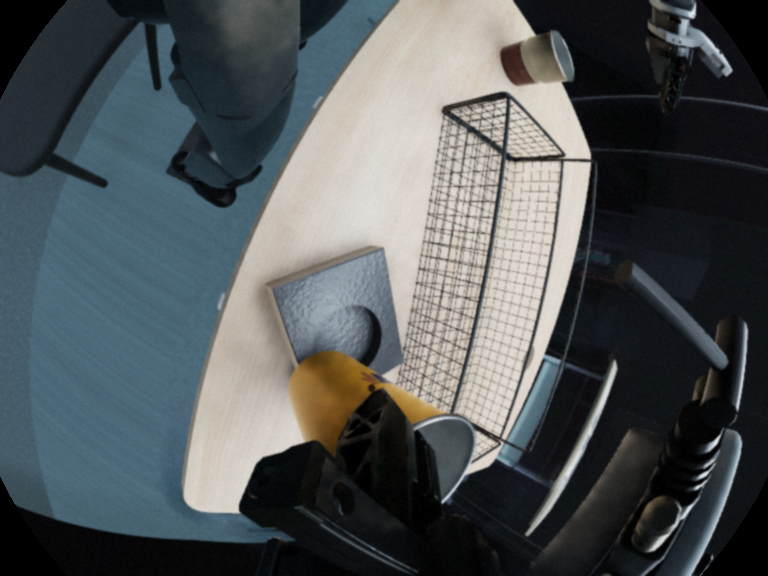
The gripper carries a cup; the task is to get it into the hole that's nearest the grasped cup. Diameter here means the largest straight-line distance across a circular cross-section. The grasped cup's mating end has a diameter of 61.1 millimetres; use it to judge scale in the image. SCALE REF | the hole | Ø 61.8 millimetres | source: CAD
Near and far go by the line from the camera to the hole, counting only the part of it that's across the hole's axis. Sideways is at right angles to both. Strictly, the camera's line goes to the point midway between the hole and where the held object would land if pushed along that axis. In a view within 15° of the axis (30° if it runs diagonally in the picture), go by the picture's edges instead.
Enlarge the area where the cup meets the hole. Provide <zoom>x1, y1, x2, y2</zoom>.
<zoom>200, 280, 410, 490</zoom>
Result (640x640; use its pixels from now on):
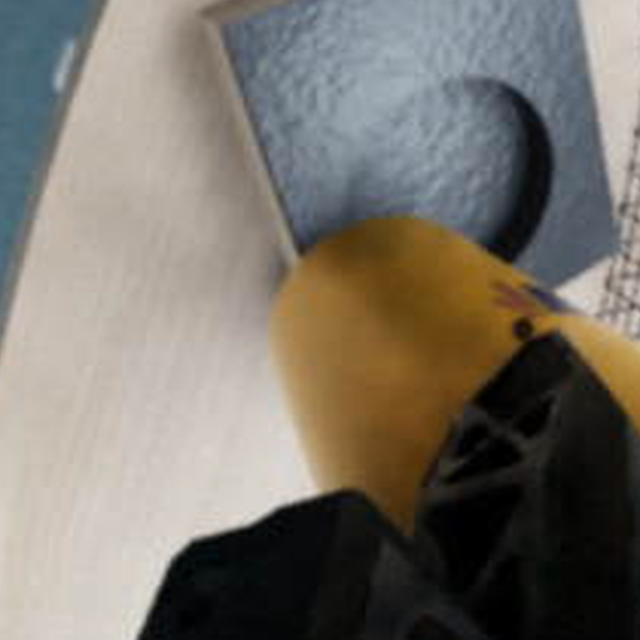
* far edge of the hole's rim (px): (518, 256)
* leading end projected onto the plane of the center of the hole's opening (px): (372, 313)
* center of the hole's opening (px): (454, 194)
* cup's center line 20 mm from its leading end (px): (411, 360)
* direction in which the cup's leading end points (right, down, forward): [-0.53, -0.20, 0.82]

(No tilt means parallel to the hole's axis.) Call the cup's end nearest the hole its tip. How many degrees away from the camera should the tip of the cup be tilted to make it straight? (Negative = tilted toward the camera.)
-4°

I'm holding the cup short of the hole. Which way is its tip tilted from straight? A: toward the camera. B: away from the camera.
B
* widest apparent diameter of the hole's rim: 242 px
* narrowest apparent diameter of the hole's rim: 193 px
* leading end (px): (379, 320)
